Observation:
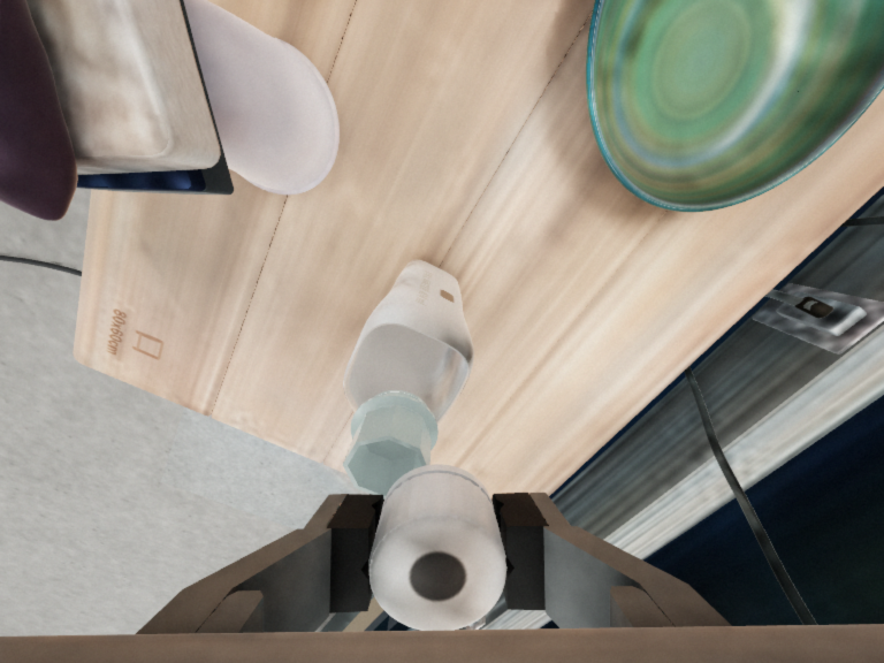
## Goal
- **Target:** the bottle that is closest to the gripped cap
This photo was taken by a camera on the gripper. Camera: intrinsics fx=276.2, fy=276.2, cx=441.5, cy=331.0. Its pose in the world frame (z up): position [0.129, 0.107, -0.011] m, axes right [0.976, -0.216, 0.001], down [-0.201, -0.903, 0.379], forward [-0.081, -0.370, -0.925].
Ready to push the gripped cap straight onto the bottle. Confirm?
Not yet. Tilt the gripped cap's tail end 14° further from the camera, pivoting on its leading end. Shift the gripped cap 17 mm to the left and 6 mm nearer to the camera. Then guide it straight on.

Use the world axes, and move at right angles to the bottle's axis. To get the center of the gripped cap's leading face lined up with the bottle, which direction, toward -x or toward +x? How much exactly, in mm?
-x, 14 mm

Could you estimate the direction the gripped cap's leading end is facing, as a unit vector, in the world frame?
[-0.06, -0.23, -0.97]

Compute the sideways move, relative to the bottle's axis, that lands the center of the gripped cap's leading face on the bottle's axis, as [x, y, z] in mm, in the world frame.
[-13.7, 10.7, 0.0]
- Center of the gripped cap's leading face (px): (438, 514)
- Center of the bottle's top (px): (386, 469)
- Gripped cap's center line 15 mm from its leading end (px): (437, 566)
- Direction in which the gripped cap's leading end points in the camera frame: [-0.01, -0.15, 0.99]
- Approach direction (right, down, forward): [0.00, -0.38, 0.93]
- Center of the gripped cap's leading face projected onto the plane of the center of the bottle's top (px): (438, 487)
